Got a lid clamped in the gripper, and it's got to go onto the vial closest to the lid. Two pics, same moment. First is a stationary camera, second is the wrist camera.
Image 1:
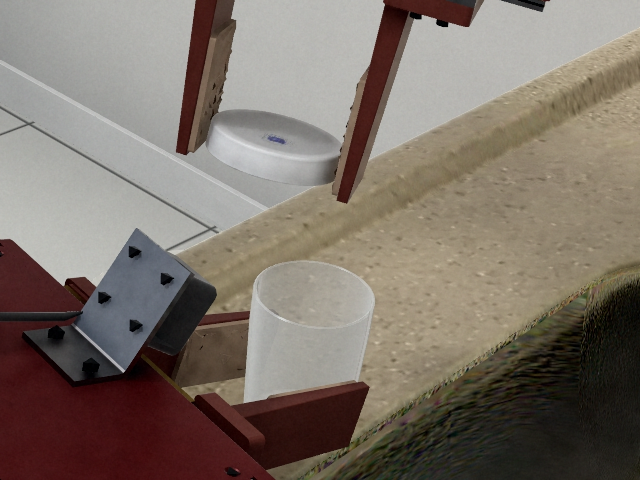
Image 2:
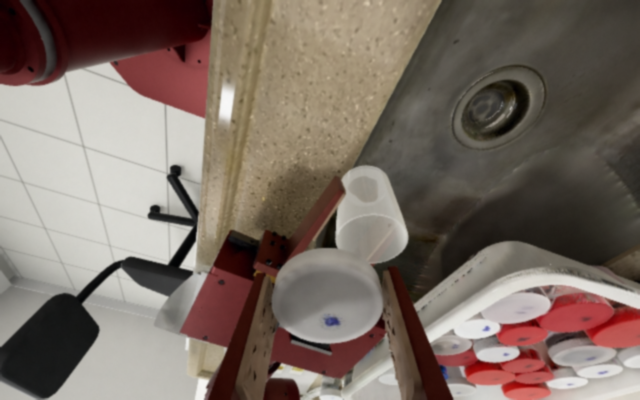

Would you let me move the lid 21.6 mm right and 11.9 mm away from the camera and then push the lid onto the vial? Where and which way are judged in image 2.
No. Swing the lid's rear end 4 degrees left and 12 degrees away from the camera, pivoting on its leading end. Then make that move, and slide it straight on.
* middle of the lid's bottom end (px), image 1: (272, 159)
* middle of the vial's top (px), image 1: (314, 292)
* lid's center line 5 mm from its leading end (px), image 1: (275, 144)
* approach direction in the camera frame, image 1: [-0.12, 0.84, 0.53]
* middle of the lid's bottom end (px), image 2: (327, 290)
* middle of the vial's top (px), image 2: (371, 241)
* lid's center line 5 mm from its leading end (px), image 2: (327, 299)
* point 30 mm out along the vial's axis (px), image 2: (377, 290)
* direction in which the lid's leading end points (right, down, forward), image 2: [0.02, -0.43, 0.90]
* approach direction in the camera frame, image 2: [0.07, -0.61, 0.79]
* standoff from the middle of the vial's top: 37.7 mm
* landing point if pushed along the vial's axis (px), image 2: (330, 226)
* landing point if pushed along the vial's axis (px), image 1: (260, 258)

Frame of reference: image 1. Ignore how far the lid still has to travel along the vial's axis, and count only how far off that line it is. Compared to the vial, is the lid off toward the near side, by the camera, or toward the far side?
Toward the far side, 15.9 mm.

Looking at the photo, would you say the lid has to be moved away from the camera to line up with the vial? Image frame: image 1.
No
